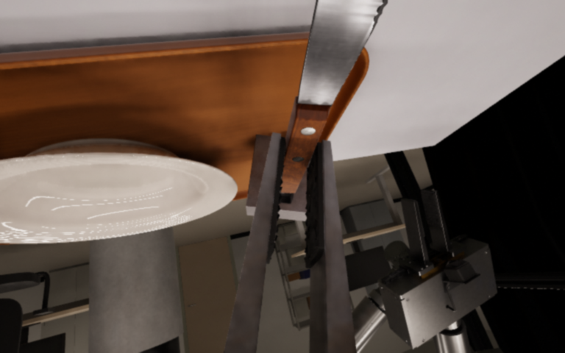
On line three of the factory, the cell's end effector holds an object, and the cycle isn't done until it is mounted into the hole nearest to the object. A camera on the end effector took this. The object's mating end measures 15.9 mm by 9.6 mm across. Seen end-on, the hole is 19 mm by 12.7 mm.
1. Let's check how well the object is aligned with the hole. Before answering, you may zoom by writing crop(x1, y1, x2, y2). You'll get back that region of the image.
crop(240, 150, 340, 250)
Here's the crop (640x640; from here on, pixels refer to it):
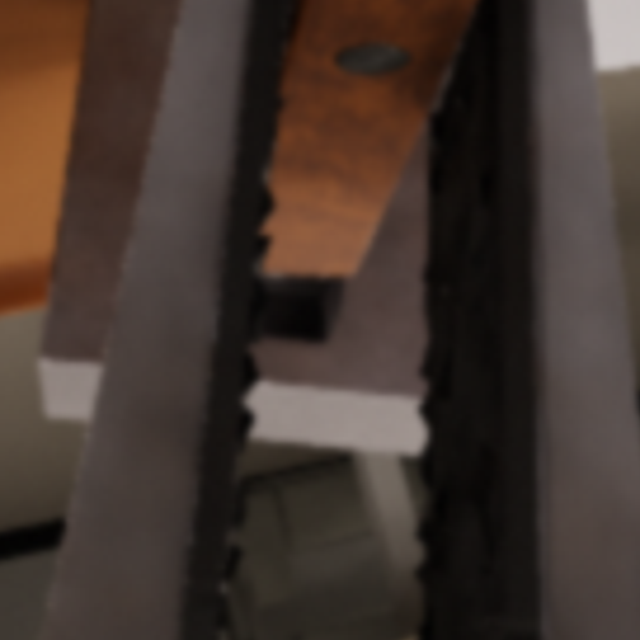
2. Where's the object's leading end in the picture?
(295, 236)
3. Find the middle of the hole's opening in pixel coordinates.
(272, 290)
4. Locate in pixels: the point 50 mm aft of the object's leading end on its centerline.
(356, 57)
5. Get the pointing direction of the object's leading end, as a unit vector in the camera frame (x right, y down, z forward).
[-0.09, 0.34, 0.94]
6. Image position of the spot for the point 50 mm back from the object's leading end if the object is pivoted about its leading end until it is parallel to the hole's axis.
(363, 42)
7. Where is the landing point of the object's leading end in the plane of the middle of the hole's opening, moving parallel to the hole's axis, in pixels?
(270, 308)
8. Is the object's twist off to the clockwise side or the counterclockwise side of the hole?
counterclockwise
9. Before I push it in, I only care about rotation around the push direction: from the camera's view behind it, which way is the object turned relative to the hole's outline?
Counterclockwise
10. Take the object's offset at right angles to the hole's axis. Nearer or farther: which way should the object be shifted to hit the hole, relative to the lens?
Farther
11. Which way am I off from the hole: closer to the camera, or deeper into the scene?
Closer to the camera.
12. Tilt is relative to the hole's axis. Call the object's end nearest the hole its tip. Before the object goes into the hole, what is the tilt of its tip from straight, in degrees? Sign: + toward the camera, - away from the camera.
-2°
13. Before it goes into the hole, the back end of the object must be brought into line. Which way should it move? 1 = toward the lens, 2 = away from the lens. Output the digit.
2
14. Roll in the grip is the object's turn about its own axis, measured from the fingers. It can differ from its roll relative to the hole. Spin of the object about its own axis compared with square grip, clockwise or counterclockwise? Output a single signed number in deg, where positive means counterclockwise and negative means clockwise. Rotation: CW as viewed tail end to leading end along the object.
6
